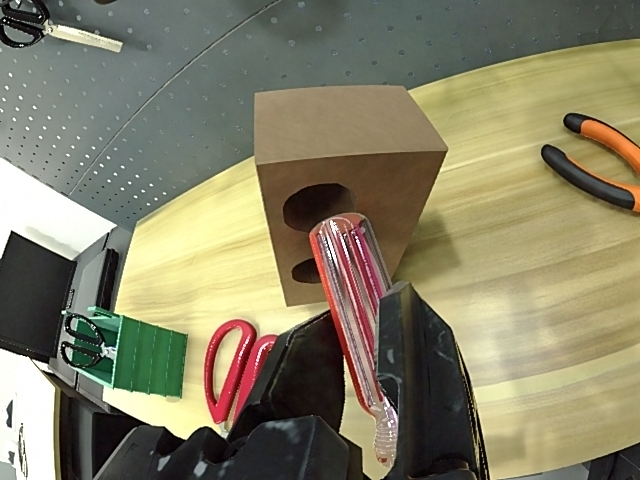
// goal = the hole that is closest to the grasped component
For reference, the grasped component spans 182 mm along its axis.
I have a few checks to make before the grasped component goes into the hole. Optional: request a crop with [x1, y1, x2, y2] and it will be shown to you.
[210, 160, 430, 380]
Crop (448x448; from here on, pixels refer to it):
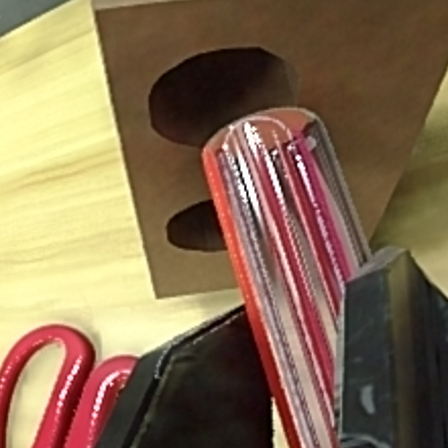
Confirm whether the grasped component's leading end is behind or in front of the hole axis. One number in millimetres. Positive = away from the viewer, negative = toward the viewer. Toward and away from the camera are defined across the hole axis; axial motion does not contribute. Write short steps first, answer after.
Leading end at [258, 130], hole at [225, 102]
Gap along the axis ≈ 2.4 mm
Pushed straight in, it lands at [256, 119]
Its miss has a component of 23.5 px away from the viewer
Scale that way ≈ 3.5 px/mm
Offset = 23.5 / 3.5 = 6.7 mm
So: 6.7
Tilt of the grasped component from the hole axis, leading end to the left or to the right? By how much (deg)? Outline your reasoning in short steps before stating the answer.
Leading end at [258, 130]
30 mm back along its center line: [312, 294]
If it were straight, that would be at [296, 288]
The difference has a component of 16.9 px to the right
At about 6.37 px/mm, that's 16.9 / 6.37 = 2.7 mm
Its tail end leans asin(2.7 / 30) = 5° that way, so its leading end points to the left
So: Left, 5°
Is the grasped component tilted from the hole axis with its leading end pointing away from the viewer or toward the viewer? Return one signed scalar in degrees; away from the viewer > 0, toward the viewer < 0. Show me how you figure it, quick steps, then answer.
If it were straight, the grasped component would be seen about 55° from end-on
It's seen about 69° from end-on
Its tail end leans 69 - 55 = 14° away from the viewer, so its leading end points toward the viewer
So: -14
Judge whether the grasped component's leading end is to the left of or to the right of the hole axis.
Right
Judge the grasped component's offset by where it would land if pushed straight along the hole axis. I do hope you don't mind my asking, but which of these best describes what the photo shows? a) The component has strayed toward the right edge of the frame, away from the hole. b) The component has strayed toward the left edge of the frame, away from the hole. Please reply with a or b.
a
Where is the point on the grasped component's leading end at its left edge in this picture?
[201, 148]
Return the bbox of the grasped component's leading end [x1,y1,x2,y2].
[201, 101, 314, 156]
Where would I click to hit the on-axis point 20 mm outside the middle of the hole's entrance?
[247, 204]
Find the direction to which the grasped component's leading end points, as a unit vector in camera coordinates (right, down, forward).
[-0.28, -0.90, 0.33]
